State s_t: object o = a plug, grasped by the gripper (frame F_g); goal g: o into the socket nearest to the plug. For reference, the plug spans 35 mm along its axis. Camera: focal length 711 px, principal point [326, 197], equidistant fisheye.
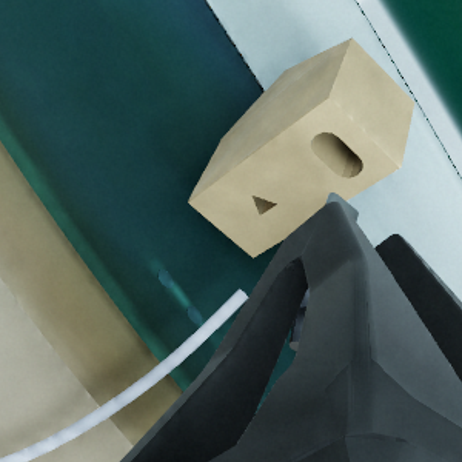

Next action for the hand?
Swing the plug's tail end 9° closer to the camera, pivoting on its leading end. Shift the plug 4.5 mm left and 3.7 mm closer to the camera. Then guide it straight in.
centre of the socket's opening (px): [336, 155]
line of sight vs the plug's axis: 51°
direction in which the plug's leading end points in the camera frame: [0.24, -0.73, 0.64]
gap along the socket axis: 10.1 mm
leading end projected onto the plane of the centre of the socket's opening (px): [352, 174]
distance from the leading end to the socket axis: 5.8 mm
